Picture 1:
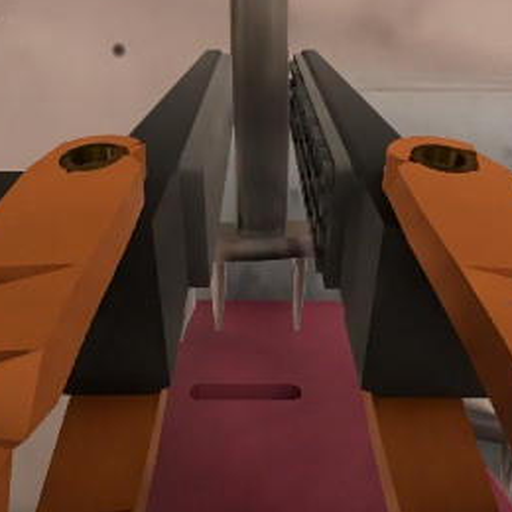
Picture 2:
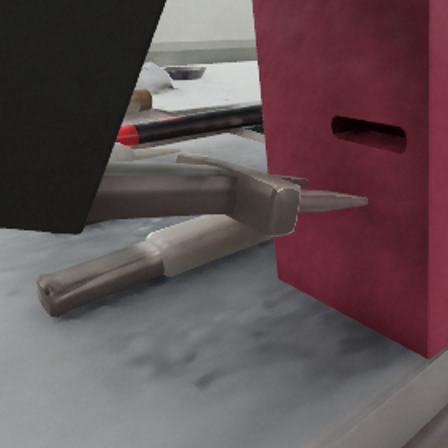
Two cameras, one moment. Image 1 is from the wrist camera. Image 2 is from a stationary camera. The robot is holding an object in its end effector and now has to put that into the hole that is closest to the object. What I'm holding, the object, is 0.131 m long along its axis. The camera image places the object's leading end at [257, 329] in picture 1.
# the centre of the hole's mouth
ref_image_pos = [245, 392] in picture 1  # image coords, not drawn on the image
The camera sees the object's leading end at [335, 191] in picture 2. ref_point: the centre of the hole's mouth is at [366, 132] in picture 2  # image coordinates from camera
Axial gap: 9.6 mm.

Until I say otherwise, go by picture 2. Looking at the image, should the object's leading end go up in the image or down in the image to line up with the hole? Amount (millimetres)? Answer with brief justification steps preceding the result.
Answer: Leading end at [335, 191], hole at [366, 132]
Gap along the axis ≈ 9.6 mm
Pushed straight in, it lands at [361, 182]
Its miss has a component of 46.1 px down in the image
Scale that way ≈ 3.49 px/mm
Offset = 46.1 / 3.49 = 13.2 mm
Answer: 13.2 mm up
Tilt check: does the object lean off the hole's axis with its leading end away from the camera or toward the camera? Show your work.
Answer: If it were straight, the object would be seen about 54° from end-on
It's seen about 48° from end-on
Its back end leans 54 - 48 = 6° toward the camera, so its leading end points away from the camera
Answer: Away
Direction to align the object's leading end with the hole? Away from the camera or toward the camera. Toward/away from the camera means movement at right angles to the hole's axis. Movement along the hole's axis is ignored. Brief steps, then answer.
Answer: Picture 2: leading end at [335, 191], hole at [366, 132]
Picture 1: leading end at [257, 329], hole at [245, 392]
Let g be the gap along the axis, d the offset away from picture 2's camera, and s the offset downward in picture 2
s ≈ 13.2 mm
In picture 2 it looks 12.3 mm out along the axis: 0.75 g + 0.66 d - 0.04 s = 12.3
In picture 1 it looks 3.6 mm across the axis (right is positive): 0.94 d - 0.34 s = 3.6
Solving: g = 9.5 mm, d = 8.6 mm
Answer: Toward
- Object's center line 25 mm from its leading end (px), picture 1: [257, 256]
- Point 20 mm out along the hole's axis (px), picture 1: [245, 316]
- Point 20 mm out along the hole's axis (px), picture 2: [308, 146]
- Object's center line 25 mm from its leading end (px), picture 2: [255, 191]
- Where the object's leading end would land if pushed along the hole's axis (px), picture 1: [257, 361]
